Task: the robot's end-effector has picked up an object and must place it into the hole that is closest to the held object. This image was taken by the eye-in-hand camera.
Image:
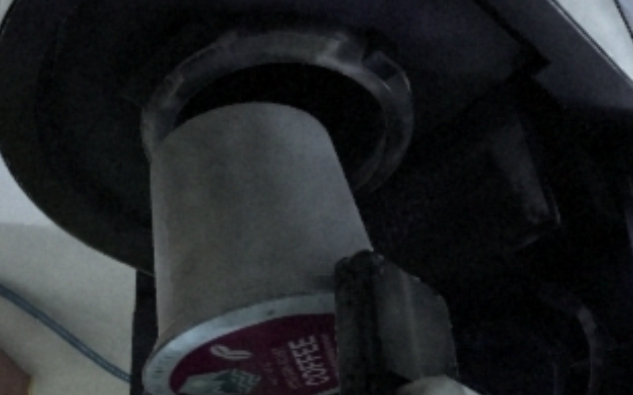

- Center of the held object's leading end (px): (241, 160)
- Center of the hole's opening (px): (280, 147)
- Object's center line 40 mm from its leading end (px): (279, 337)
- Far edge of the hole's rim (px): (283, 216)
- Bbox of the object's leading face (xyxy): [149, 99, 330, 211]
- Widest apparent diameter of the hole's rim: 219 px
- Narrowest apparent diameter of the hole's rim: 151 px
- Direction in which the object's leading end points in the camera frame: [-0.20, -0.86, 0.47]
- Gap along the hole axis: 5.3 mm
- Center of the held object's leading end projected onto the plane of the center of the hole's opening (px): (240, 141)
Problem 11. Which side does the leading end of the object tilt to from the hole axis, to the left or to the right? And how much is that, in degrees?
Left, 7°
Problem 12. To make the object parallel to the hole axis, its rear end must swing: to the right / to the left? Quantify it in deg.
Left, 7°
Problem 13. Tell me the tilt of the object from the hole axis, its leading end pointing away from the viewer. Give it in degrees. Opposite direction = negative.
-7
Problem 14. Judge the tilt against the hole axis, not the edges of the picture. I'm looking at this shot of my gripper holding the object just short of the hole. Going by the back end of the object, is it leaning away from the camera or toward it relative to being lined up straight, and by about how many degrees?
Away from the camera, 7°
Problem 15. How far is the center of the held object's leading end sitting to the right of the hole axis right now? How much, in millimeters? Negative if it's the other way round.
-8.2
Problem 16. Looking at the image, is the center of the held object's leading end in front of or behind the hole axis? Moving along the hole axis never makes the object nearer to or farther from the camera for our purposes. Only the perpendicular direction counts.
In front
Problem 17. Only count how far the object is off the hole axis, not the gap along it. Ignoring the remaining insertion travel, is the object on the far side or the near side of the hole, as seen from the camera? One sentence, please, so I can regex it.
It is on the near side.
